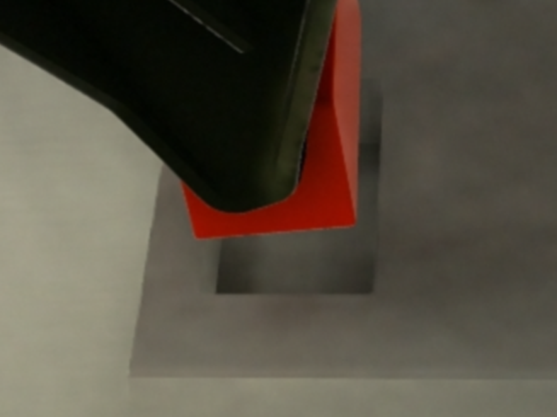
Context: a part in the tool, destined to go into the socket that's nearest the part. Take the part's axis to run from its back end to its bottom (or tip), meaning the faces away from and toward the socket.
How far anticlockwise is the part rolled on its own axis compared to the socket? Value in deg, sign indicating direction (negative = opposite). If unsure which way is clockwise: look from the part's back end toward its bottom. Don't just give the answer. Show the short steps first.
Across its bottom, its midline runs from (205,134) to (359,119)
Matched to the socket, that would run from (205,132) to (359,120)
So it's rolled about 1° anticlockwise
Final answer: 1

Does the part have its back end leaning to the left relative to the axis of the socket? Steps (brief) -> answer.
Bottom at (282,126)
10 mm back along its center line: (272,79)
If it were straight, that would be at (277,78)
The difference has a component of 5.5 px to the left
At about 6.39 px/mm, that's 5.5 / 6.39 = 0.9 mm
Its back end leans asin(0.9 / 10) = 5° that way, so its bottom points to the right
Final answer: Yes

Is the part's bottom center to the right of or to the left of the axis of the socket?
Left

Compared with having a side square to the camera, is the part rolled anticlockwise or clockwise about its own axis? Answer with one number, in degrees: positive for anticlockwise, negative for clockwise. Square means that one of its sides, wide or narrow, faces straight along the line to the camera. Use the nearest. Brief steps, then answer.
Across its bottom, its midline runs from (205,134) to (359,119)
Square to the camera, that would run from (205,142) to (358,110)
So it's rolled about 10° clockwise
Final answer: -10

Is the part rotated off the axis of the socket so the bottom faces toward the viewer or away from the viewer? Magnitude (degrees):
Toward, 1°

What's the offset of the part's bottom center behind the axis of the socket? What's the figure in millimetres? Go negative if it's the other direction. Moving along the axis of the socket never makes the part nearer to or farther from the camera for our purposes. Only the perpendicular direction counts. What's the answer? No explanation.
-8.2

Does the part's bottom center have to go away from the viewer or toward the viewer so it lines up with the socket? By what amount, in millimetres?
Away, 8.2 mm
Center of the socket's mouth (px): (295,181)
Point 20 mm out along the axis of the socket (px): (287,90)
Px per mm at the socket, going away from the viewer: 4.0
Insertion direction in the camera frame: [0.11, 0.74, 0.67]
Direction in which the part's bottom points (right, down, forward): [0.19, 0.73, 0.65]
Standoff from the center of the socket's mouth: 19.4 mm
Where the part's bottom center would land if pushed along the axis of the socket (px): (290,215)
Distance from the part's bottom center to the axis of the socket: 8.3 mm
